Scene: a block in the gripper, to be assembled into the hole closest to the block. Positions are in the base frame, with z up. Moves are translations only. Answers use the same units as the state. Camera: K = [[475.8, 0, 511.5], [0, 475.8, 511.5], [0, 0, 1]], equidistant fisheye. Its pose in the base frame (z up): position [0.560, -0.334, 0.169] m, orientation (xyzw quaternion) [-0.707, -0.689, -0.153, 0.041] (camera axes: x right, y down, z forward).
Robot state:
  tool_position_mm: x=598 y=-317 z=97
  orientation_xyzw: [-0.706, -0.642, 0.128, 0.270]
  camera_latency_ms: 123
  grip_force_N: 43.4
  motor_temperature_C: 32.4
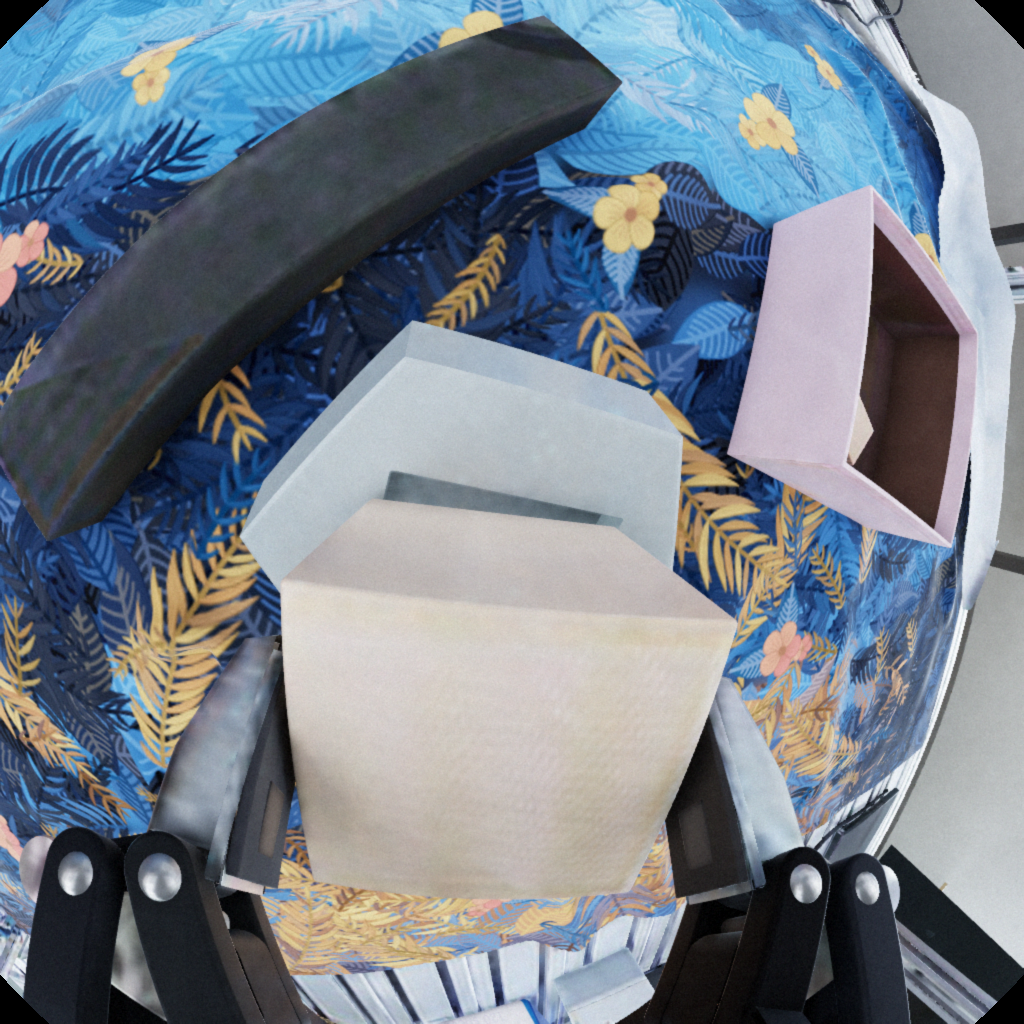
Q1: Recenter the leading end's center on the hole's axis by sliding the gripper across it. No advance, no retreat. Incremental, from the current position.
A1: x=1 y=1 z=0
